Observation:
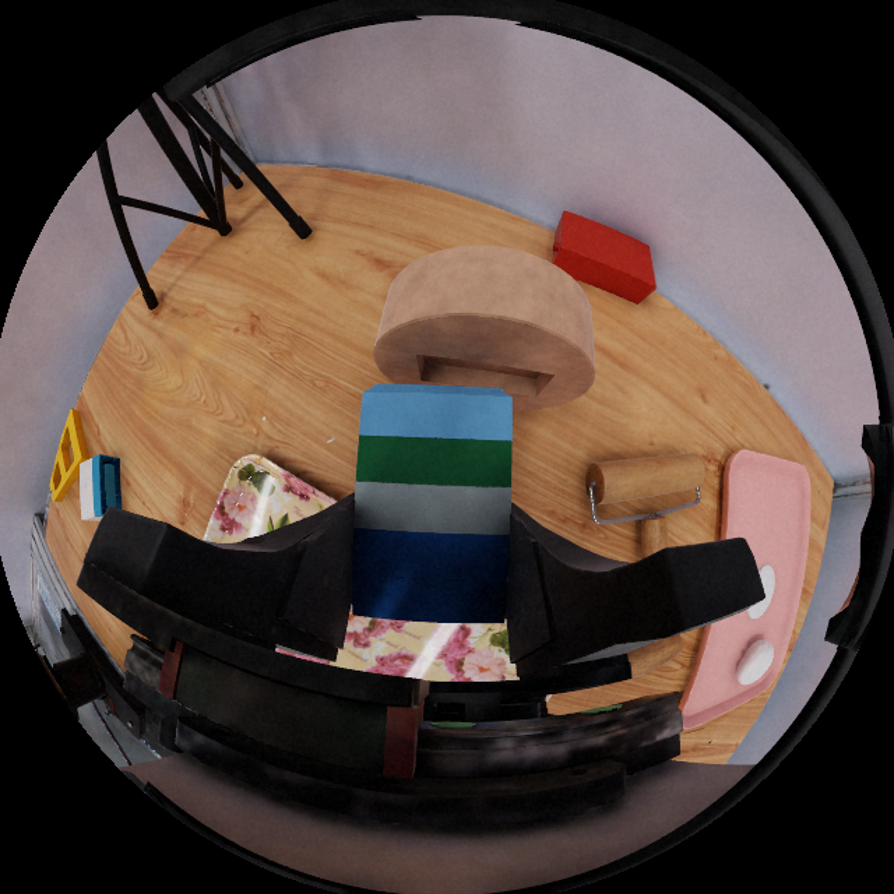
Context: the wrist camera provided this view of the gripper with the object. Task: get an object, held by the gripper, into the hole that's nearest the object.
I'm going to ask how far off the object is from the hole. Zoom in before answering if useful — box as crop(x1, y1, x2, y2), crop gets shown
crop(210, 230, 670, 690)
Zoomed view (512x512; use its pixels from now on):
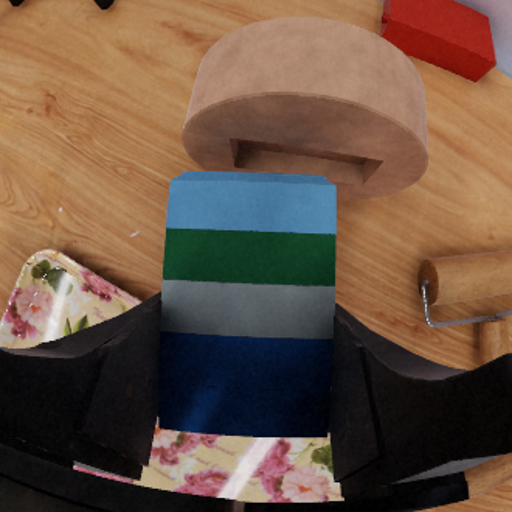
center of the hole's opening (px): (303, 163)
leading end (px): (254, 183)
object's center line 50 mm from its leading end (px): (248, 302)
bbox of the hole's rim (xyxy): [229, 138, 384, 185]
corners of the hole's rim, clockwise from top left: (229, 138), (384, 161), (362, 185), (234, 167)
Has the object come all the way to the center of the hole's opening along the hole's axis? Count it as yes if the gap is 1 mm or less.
no
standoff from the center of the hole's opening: 14.7 mm
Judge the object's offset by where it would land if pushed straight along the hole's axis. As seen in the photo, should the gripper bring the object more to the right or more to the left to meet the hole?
It should bring it more to the right.
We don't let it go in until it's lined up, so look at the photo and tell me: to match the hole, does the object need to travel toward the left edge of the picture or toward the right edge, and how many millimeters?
Toward the right edge, 20.5 mm
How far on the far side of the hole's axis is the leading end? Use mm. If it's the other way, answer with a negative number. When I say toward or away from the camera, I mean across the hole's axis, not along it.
-6.2
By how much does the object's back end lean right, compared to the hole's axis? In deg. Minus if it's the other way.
5
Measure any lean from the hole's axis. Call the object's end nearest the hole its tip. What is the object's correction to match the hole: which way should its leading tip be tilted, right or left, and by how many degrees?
Right, 5 degrees
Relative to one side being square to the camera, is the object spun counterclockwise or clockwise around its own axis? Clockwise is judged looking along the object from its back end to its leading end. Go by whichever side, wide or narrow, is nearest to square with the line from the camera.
counterclockwise
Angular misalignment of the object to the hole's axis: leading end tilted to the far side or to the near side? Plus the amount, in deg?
0 deg
